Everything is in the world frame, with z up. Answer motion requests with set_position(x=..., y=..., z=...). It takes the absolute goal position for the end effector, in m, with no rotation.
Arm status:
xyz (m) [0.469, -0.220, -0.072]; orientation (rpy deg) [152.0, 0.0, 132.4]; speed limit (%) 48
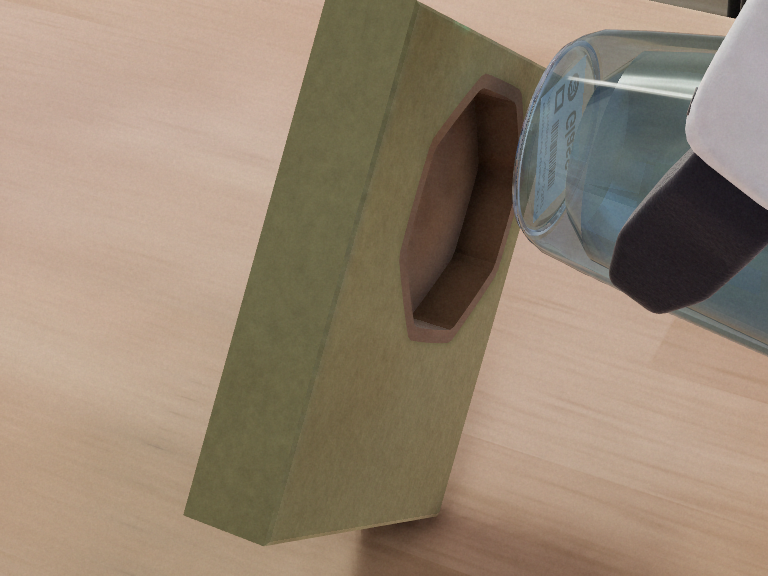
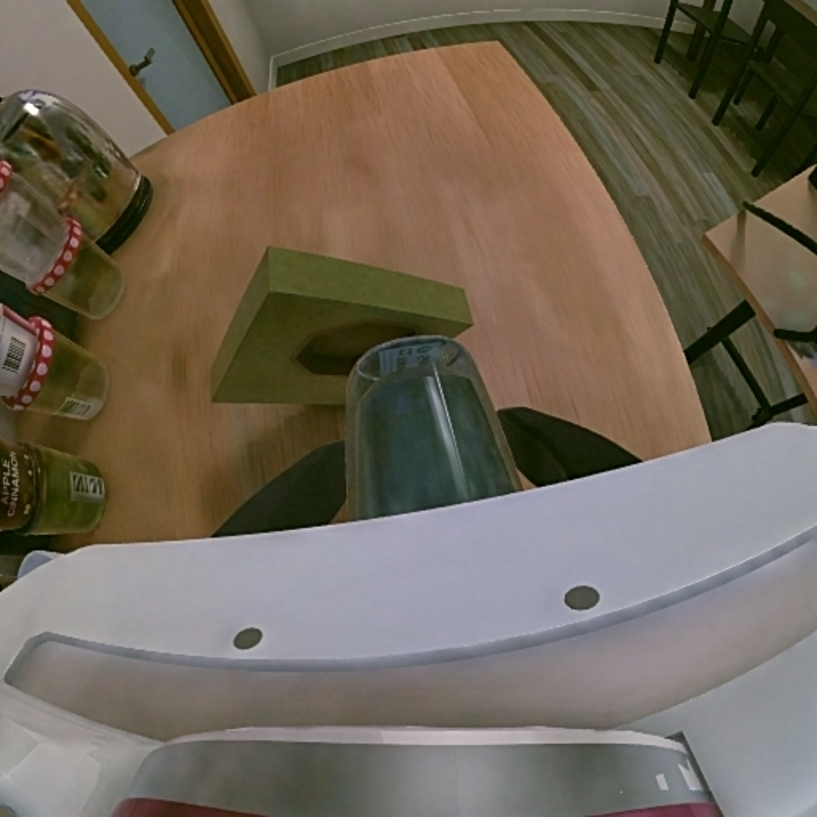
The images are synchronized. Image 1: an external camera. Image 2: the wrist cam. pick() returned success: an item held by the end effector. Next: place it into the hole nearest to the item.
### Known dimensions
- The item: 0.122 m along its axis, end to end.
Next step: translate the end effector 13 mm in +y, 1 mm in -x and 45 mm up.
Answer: set_position(x=0.468, y=-0.207, z=-0.027)
